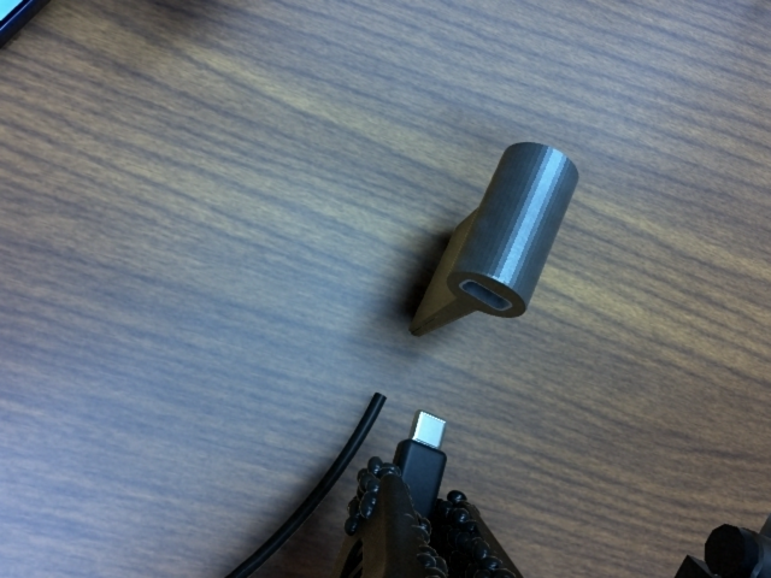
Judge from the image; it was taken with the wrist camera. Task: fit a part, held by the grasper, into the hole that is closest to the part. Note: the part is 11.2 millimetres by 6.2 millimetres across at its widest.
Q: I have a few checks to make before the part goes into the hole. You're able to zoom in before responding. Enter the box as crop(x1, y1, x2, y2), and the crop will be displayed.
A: crop(340, 220, 690, 570)
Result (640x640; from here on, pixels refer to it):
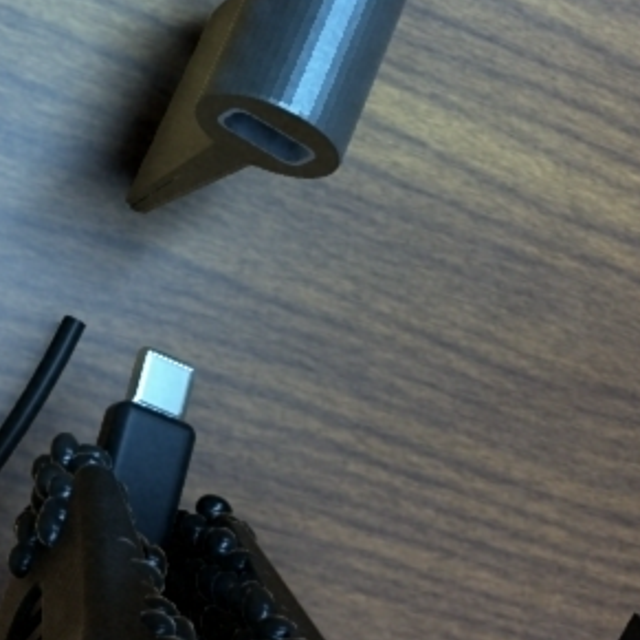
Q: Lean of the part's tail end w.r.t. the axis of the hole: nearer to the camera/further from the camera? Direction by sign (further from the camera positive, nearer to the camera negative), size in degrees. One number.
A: -1.9
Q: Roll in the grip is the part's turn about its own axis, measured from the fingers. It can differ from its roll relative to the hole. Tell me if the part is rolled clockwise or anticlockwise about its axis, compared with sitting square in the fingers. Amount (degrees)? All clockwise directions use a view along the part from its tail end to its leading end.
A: 0.9° anticlockwise
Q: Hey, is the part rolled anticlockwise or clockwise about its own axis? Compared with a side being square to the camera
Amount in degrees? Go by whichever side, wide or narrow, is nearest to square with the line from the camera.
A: 22.4° clockwise
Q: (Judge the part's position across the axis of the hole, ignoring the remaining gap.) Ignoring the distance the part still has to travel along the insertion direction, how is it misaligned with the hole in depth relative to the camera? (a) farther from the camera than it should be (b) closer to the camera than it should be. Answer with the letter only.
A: b
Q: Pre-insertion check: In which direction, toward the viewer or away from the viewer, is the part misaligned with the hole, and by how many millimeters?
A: Toward the viewer, 2 mm
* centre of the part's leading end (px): (169, 355)
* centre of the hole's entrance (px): (266, 137)
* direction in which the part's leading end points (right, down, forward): [0.28, -0.86, 0.42]
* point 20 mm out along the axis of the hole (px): (210, 266)
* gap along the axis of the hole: 34 mm
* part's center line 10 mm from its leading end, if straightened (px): (137, 429)
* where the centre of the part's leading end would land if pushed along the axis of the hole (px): (265, 131)
